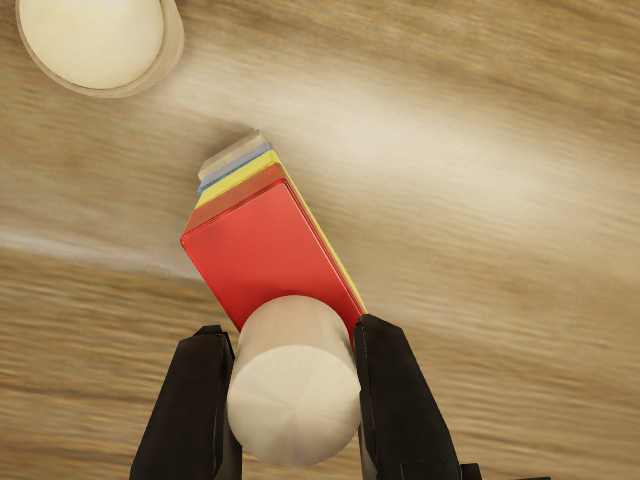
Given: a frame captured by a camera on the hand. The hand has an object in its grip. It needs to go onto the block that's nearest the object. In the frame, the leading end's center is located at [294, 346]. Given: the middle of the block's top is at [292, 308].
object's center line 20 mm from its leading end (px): [295, 384]
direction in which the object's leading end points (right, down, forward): [-0.05, -0.25, 0.97]
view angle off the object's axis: 25.1°
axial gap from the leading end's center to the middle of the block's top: 1.3 mm
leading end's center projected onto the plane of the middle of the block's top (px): [294, 344]
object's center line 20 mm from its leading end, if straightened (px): [300, 386]
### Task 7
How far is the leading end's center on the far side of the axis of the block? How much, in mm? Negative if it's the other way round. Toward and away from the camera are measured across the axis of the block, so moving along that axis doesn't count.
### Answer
10.3
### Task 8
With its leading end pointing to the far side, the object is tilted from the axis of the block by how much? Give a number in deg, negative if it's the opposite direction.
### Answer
1.6
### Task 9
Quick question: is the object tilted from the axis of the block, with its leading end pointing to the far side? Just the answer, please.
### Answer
yes
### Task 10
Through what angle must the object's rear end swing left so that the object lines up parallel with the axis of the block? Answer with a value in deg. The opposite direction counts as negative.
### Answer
-3.2
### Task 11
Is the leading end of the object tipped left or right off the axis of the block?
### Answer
right
